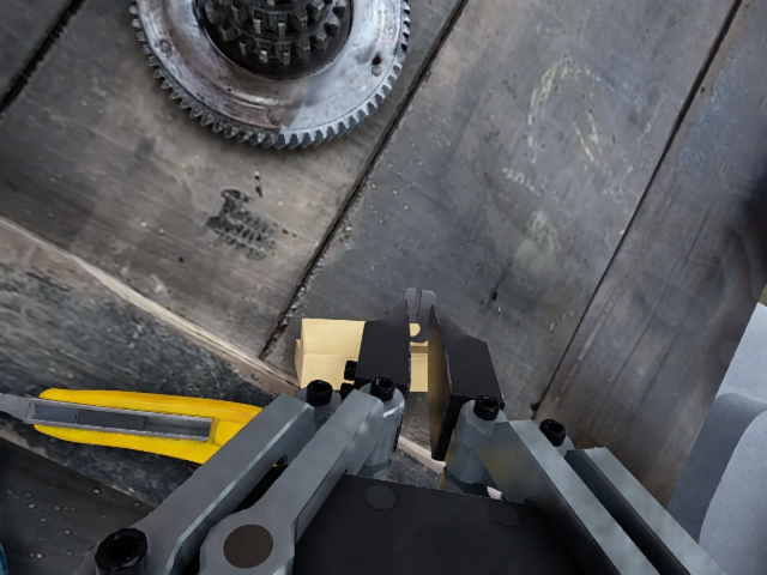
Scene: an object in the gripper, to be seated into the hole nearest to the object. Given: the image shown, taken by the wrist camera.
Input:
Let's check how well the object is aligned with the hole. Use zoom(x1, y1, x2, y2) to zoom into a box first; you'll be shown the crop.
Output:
zoom(350, 270, 470, 390)
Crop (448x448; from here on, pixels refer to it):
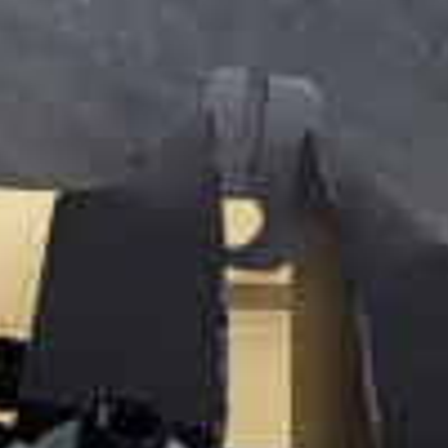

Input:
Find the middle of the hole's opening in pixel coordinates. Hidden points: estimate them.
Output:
[234, 294]

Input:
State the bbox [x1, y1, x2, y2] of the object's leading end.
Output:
[172, 254, 285, 278]

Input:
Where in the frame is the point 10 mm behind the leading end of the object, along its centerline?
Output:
[247, 167]

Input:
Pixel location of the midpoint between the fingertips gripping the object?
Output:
[250, 138]

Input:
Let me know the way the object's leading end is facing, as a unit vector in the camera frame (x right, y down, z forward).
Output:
[-0.16, 0.95, 0.26]

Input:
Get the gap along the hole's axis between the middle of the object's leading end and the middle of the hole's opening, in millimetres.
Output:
3 mm

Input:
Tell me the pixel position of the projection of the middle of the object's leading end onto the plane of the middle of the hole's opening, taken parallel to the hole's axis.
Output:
[223, 294]

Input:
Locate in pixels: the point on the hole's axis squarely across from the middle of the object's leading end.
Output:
[239, 266]

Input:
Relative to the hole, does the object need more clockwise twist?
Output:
No.

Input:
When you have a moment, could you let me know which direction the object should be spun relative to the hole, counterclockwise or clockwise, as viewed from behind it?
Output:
Counterclockwise

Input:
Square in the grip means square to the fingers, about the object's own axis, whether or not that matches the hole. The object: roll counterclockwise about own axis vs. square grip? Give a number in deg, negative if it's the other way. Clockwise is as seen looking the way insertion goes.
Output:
0.0

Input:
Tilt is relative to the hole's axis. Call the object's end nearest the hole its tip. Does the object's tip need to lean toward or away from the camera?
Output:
It needs to lean away from the camera.

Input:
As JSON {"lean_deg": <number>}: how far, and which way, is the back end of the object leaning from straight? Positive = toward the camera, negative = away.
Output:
{"lean_deg": -5.7}
